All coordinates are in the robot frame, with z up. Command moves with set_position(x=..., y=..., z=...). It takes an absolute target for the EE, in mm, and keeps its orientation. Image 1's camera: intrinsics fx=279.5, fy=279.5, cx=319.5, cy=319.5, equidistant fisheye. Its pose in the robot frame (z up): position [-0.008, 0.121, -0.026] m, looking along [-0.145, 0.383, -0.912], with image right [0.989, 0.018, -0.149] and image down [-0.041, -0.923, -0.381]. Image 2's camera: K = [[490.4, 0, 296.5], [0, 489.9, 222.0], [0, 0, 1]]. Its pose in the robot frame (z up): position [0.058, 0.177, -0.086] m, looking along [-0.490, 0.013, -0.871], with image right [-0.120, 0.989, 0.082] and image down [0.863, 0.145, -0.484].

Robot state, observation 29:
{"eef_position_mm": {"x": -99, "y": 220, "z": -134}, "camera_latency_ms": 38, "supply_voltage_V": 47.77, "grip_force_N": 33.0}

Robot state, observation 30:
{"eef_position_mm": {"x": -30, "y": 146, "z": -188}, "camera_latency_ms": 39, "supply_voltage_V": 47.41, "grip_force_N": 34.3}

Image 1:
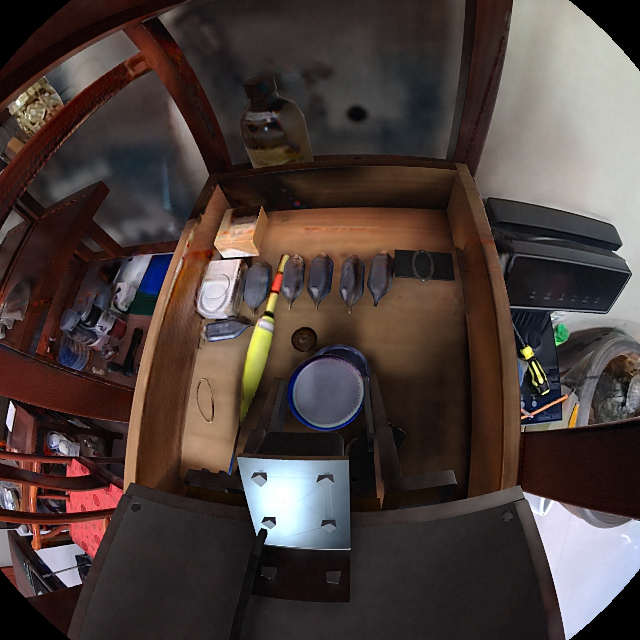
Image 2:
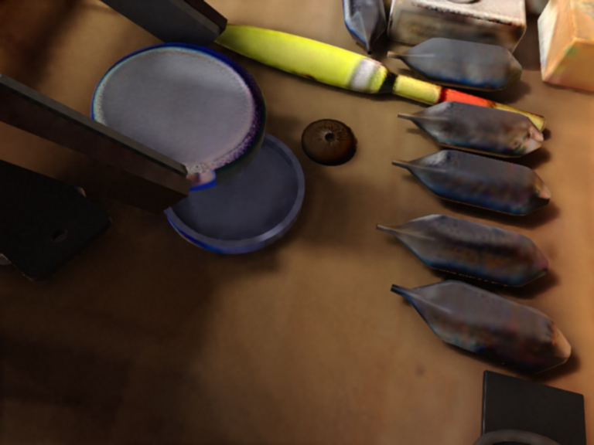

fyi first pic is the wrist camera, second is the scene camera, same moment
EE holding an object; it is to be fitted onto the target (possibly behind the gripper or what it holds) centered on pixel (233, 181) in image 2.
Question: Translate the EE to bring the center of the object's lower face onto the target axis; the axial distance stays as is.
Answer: set_position(x=-25, y=160, z=-188)

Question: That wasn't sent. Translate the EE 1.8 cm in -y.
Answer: set_position(x=-30, y=128, z=-188)
